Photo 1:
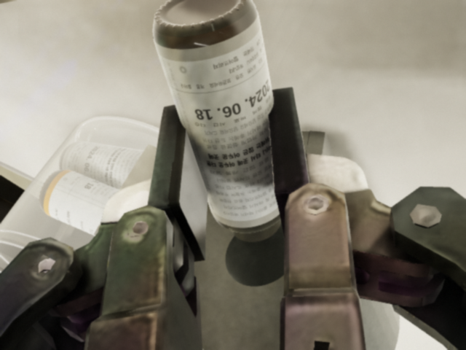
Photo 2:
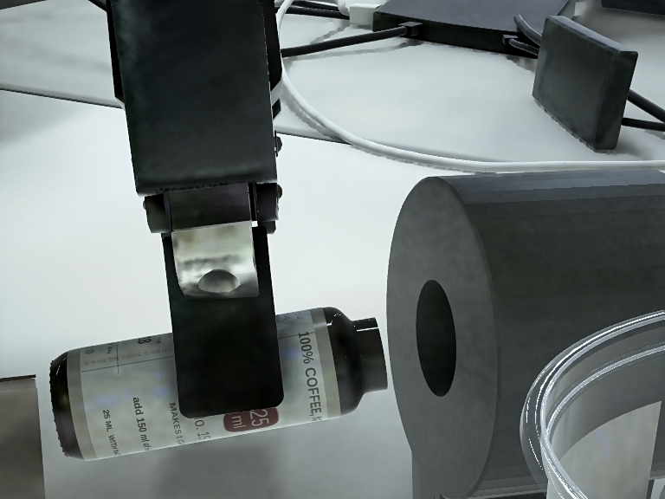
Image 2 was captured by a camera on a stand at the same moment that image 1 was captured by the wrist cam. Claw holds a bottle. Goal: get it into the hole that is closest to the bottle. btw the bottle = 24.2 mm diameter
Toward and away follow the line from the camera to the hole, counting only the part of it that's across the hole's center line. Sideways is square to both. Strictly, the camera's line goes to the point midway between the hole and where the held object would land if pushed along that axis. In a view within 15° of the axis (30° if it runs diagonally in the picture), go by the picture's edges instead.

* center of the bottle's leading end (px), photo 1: [255, 222]
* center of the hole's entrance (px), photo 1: [261, 250]
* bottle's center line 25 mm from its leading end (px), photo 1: [240, 161]
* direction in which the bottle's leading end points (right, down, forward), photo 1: [0.20, 0.74, 0.65]
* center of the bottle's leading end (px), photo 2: [380, 353]
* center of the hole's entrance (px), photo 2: [435, 338]
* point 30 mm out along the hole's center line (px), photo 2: [302, 348]
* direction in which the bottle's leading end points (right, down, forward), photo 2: [0.98, -0.16, 0.07]
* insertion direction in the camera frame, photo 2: [0.96, -0.05, 0.26]
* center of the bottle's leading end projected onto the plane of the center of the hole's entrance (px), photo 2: [431, 349]
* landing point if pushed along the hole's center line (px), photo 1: [268, 242]
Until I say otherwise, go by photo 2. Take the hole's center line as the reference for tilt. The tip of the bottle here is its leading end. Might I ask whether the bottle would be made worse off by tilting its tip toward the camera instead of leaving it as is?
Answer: Yes
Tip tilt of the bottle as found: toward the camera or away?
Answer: As found, the tip is tilted 12° toward the camera.
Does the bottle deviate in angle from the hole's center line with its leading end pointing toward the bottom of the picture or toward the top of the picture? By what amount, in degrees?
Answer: 5° up
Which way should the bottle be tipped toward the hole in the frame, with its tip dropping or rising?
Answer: dropping
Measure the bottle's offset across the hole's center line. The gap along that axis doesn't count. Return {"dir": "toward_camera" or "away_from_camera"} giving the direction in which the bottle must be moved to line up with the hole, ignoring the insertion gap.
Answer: {"dir": "toward_camera"}
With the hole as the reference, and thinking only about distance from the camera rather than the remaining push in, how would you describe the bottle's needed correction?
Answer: Closer to the camera
